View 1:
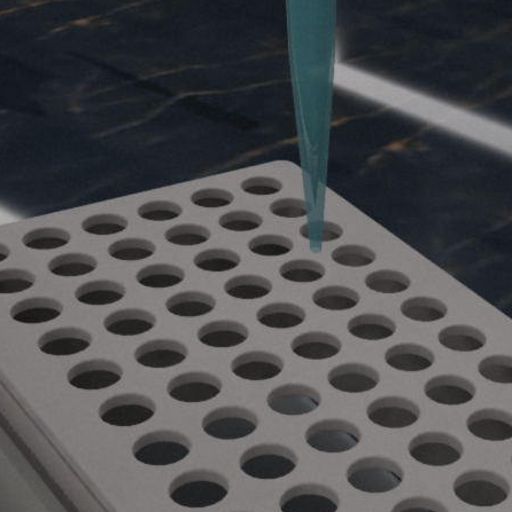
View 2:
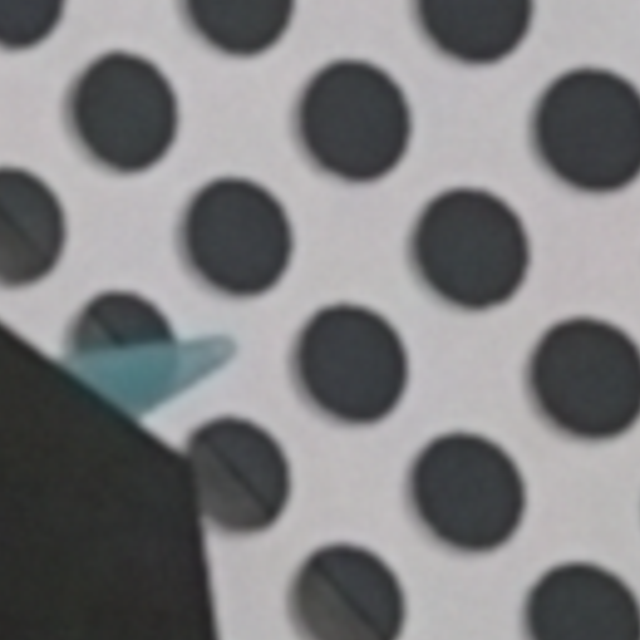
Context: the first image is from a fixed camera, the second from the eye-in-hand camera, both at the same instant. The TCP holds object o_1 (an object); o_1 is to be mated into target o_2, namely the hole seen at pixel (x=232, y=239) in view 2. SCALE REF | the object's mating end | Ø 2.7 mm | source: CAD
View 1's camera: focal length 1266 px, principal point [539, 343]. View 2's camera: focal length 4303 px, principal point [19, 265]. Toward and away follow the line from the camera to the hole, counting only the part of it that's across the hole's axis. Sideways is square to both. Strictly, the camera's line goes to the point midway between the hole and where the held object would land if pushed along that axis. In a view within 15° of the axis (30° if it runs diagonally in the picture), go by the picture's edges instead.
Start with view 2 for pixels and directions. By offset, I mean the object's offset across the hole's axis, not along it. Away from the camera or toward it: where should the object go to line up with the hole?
Away from it
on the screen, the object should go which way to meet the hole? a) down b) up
b
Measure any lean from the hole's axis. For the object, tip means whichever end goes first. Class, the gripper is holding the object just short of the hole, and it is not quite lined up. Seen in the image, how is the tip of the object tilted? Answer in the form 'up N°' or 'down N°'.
down 2°
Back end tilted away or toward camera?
toward
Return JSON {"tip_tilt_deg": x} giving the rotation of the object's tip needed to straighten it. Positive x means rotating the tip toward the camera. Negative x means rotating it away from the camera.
{"tip_tilt_deg": 2}
